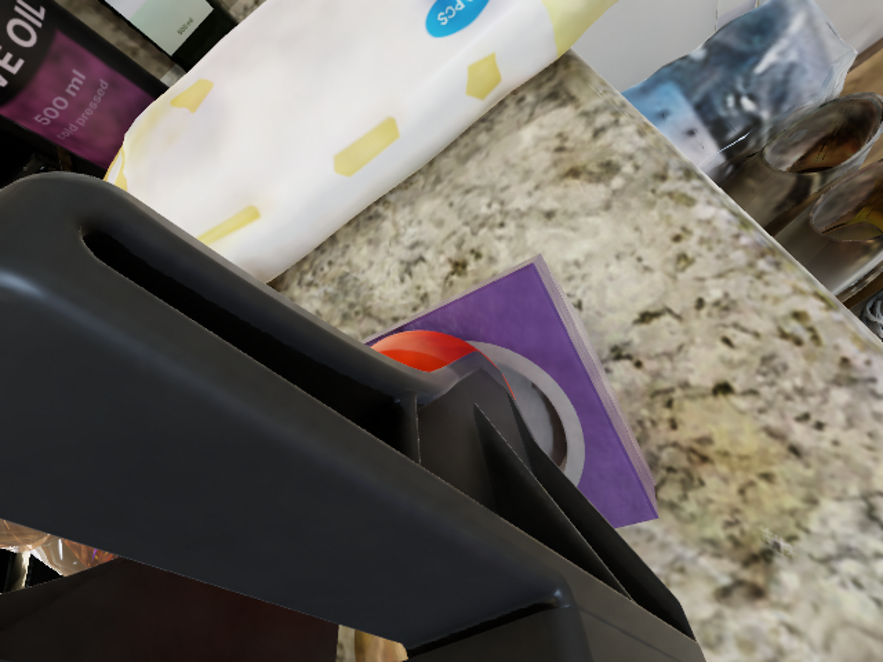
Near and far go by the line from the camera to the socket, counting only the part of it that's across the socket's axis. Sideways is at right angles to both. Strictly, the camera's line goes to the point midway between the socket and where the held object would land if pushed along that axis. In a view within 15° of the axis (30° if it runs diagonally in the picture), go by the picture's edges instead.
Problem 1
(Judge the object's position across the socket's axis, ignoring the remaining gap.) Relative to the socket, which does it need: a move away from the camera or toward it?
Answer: away

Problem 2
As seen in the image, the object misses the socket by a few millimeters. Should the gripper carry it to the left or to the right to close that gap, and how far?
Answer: To the right, 16.1 mm

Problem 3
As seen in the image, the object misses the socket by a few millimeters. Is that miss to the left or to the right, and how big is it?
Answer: To the left, 16.1 mm

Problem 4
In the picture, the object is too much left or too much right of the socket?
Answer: Too much left

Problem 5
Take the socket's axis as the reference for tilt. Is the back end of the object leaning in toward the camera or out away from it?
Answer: toward

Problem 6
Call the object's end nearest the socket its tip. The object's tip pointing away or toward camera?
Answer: away

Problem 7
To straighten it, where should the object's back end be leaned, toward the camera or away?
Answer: It should be leaned away from the camera.
